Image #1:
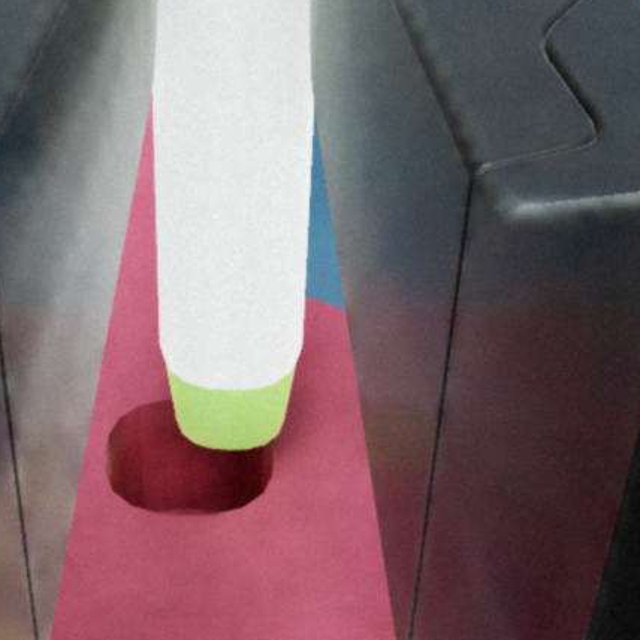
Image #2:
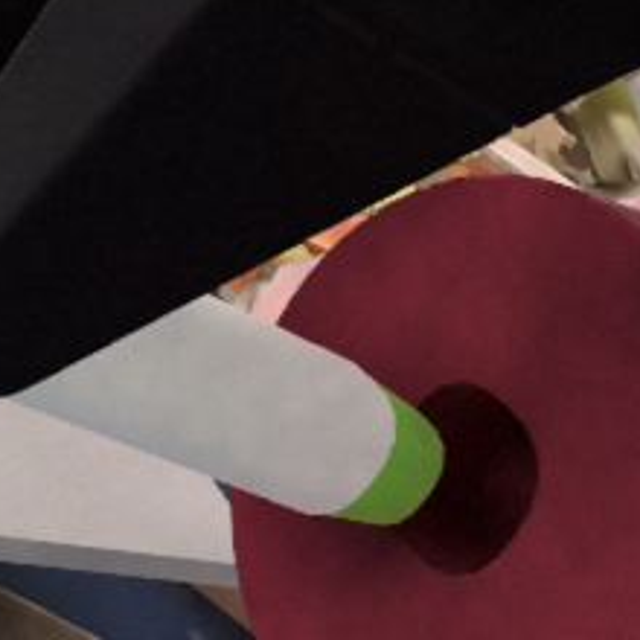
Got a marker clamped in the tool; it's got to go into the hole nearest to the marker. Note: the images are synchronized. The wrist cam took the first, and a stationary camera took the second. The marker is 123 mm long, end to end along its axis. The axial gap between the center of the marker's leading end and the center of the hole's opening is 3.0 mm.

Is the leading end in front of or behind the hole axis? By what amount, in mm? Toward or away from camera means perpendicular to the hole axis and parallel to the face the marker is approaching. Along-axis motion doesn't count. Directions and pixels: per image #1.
behind, 1.8 mm
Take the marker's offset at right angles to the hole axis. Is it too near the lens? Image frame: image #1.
No
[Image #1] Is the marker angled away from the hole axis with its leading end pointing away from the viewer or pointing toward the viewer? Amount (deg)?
away, 9°
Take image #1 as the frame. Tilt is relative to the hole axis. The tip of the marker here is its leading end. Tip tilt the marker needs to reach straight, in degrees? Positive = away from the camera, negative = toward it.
-9°
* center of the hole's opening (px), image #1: (189, 454)
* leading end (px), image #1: (230, 414)
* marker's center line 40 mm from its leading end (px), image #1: (233, 46)
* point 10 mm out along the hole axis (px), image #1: (188, 365)
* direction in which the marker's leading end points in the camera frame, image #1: [0.02, 0.69, 0.72]
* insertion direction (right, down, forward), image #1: [0.01, 0.79, 0.61]
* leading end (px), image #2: (397, 466)
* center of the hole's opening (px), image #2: (458, 478)
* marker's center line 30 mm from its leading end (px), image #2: (170, 369)
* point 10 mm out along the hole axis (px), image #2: (380, 464)
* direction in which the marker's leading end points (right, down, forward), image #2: [0.59, 0.34, 0.74]
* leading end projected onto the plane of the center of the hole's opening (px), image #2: (420, 470)
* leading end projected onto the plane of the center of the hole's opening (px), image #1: (230, 440)
